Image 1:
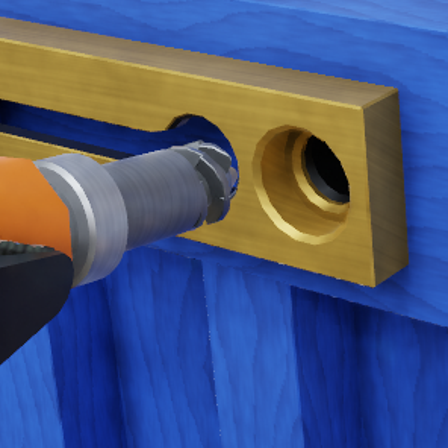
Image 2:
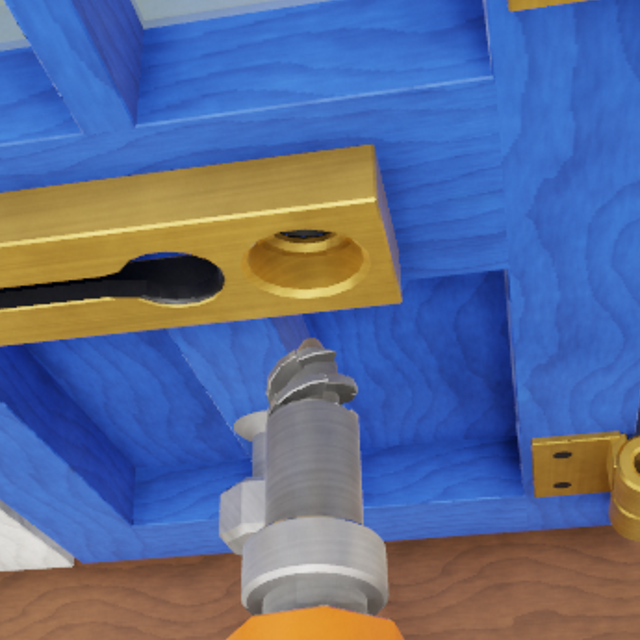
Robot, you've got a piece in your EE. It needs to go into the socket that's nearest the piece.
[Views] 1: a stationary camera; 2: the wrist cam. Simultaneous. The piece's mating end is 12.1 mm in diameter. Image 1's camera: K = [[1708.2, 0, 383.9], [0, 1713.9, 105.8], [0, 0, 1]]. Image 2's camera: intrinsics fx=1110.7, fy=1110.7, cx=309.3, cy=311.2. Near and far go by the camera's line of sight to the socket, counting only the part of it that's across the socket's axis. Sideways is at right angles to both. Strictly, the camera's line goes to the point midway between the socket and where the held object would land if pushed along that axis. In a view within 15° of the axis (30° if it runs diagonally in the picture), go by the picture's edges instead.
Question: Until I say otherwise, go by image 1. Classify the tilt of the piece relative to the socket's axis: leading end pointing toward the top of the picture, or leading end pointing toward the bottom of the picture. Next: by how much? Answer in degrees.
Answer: Down, 8 degrees
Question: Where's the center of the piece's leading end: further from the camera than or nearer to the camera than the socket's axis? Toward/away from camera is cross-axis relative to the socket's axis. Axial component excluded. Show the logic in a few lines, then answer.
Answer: Image 1: leading end at (232, 174), socket at (302, 184)
Image 2: leading end at (311, 341), socket at (305, 263)
Let g be the gap along the axis, d the offset away from image 1's camera, and s the offset downward in image 1
s ≈ -6.3 mm
In image 1 it looks 8.1 mm out along the axis: 0.71 g + 0.71 d + 0.01 s = 8.1
In image 2 it looks 0.6 mm across the axis (right is positive): -0.74 d + 0.67 s = 0.6
Solving: g = 18.0 mm, d = -6.5 mm
Answer: Nearer
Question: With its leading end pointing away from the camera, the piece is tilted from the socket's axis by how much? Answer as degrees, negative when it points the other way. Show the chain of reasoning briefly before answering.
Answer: Leading end at (232, 174)
30 mm back along its center line: (89, 214)
If it were straight, that would be at (86, 251)
The difference has a component of 16.8 px nearer to the camera
At about 4.76 px/mm, that's 16.8 / 4.76 = 3.5 mm
Its tail end leans asin(3.5 / 30) = 7° that way, so its leading end points further from the camera
Answer: 7
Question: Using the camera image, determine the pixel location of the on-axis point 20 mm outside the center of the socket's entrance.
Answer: (218, 231)
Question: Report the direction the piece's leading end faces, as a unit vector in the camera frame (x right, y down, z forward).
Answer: [0.56, -0.14, 0.82]
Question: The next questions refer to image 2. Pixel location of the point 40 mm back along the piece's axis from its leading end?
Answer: (315, 618)
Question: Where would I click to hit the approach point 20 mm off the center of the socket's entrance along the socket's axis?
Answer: (307, 382)
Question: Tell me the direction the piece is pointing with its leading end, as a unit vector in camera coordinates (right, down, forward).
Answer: [-0.01, -0.77, 0.64]
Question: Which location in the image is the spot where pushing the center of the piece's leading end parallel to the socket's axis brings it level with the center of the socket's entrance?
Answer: (309, 230)
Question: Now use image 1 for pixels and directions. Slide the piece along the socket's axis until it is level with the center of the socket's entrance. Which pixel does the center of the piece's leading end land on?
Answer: (309, 134)
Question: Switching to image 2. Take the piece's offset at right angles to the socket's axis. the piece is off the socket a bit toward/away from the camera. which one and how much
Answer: toward, 9.1 mm
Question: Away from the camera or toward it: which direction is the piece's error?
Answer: Toward the camera.
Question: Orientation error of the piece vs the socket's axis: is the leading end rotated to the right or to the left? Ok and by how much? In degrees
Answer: 0 degrees
